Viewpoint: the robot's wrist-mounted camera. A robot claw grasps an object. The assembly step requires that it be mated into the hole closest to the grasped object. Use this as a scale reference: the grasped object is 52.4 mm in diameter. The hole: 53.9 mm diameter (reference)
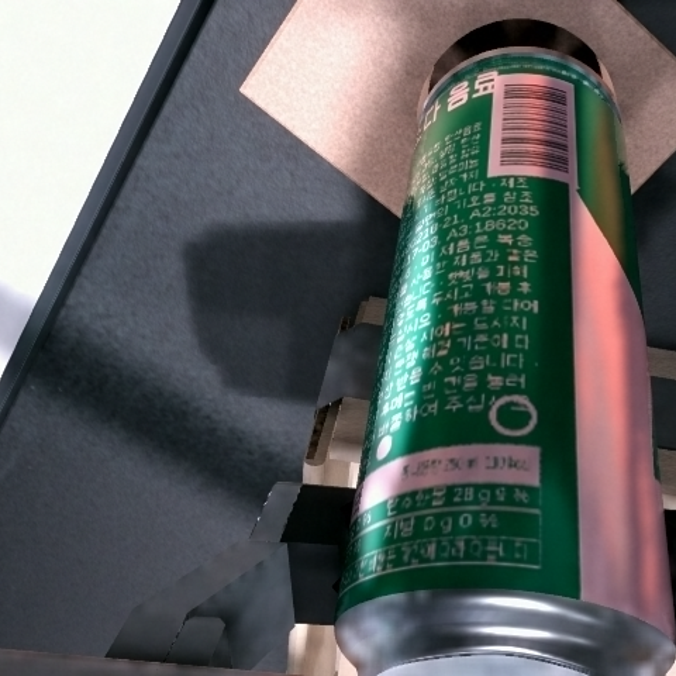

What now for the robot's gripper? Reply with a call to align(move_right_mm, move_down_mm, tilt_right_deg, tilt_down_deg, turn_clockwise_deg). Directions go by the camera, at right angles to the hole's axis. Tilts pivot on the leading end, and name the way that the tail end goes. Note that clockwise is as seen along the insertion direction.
align(-0.7, -0.2, 1, -24, 0)
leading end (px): (518, 137)
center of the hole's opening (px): (515, 126)
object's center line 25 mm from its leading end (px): (516, 203)
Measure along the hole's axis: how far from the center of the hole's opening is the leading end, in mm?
Can't tell exactly when looking along the axis: probably 0 to 15 mm. A side view would settle it.
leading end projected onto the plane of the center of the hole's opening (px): (518, 127)
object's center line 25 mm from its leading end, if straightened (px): (519, 163)
